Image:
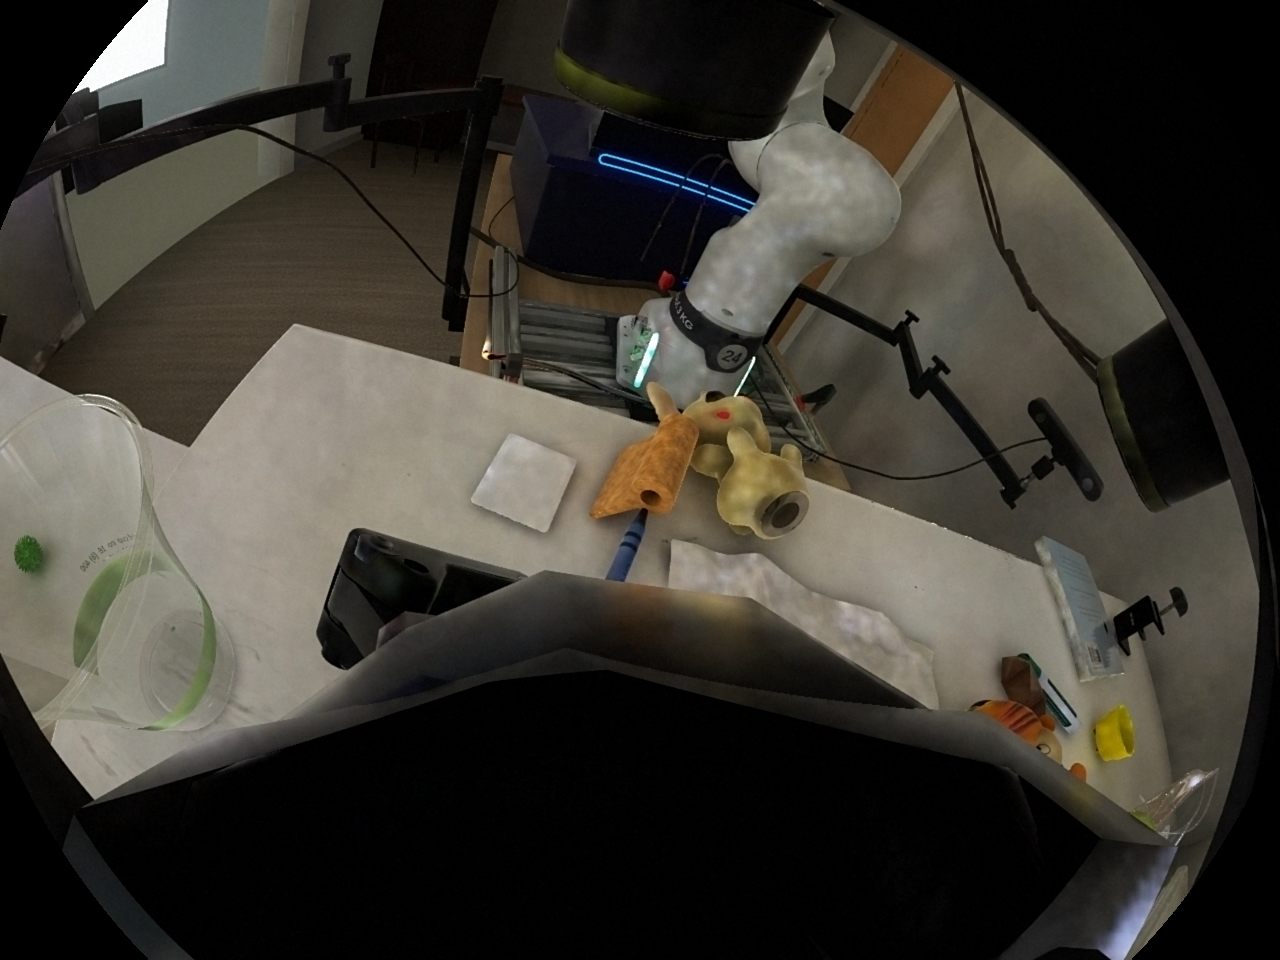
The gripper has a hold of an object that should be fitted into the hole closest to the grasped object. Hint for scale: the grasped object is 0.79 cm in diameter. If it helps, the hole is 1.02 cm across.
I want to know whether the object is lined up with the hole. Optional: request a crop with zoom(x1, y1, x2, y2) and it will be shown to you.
zoom(590, 480, 690, 580)
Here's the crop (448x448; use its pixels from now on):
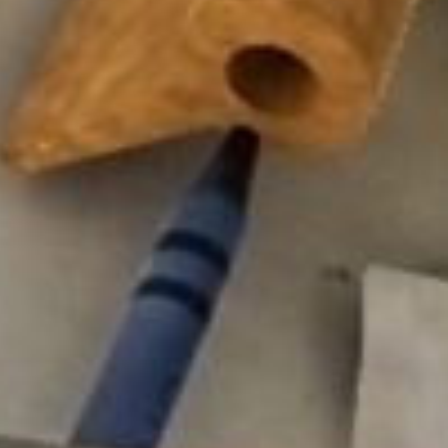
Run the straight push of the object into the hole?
Not yet. Shift the object 6.7 mm nearer to the camera. Then slide it straight in.
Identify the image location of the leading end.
(245, 134)
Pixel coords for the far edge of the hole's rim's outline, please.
(260, 112)
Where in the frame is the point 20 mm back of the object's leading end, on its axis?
(184, 279)
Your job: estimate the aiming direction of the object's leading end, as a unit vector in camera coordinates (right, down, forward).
[0.31, -0.66, 0.68]
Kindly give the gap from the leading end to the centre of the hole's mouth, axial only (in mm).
2.2
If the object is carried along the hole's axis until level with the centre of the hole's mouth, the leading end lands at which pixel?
(252, 119)
